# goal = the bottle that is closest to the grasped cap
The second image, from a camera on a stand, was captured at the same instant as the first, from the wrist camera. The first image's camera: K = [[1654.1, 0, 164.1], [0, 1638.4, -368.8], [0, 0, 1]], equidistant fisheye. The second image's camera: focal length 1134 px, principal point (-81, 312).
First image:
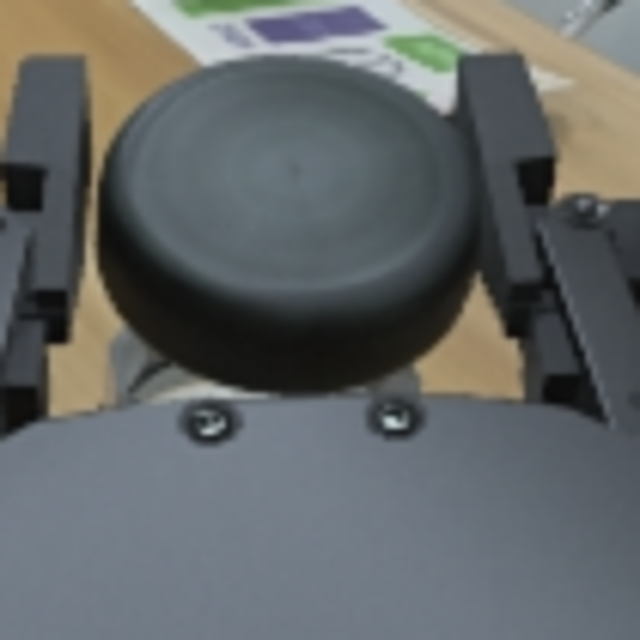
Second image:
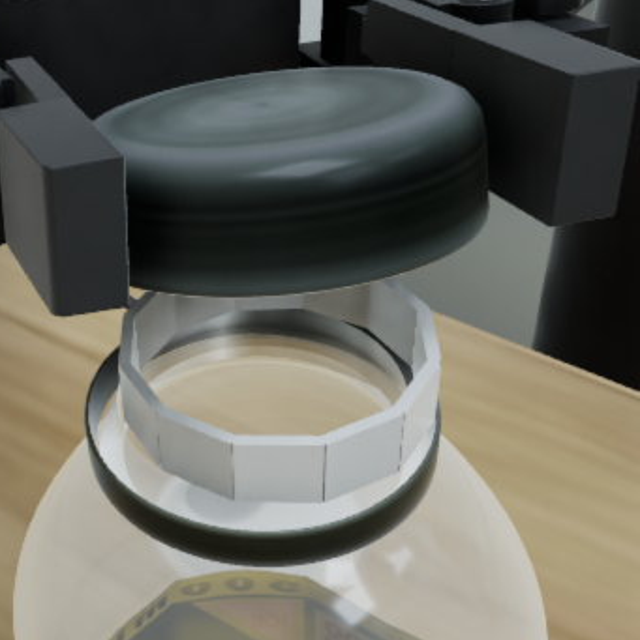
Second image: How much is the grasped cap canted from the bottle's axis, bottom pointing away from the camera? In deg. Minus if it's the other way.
-17

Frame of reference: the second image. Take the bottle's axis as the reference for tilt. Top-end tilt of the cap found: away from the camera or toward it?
The top end is tilted 17° away from the camera.

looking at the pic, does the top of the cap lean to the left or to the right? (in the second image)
left

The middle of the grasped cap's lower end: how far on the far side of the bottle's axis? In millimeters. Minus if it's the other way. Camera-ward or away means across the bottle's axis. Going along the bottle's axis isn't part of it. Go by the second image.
-0.6
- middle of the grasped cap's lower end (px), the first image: (285, 248)
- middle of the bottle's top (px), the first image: (266, 366)
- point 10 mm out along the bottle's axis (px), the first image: (276, 296)
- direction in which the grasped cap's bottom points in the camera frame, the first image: [-0.03, 0.88, 0.47]
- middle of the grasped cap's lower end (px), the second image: (269, 225)
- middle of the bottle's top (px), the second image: (271, 337)
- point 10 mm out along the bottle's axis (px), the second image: (271, 268)
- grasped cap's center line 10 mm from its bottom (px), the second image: (263, 133)
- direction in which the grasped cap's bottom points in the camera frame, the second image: [0.18, 0.92, 0.35]
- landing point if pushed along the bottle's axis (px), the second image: (270, 340)
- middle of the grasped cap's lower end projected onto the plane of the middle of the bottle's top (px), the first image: (269, 364)

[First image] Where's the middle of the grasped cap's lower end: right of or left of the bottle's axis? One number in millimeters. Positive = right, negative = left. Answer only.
0.3

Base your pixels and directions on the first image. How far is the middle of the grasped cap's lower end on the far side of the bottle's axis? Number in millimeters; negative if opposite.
0.5
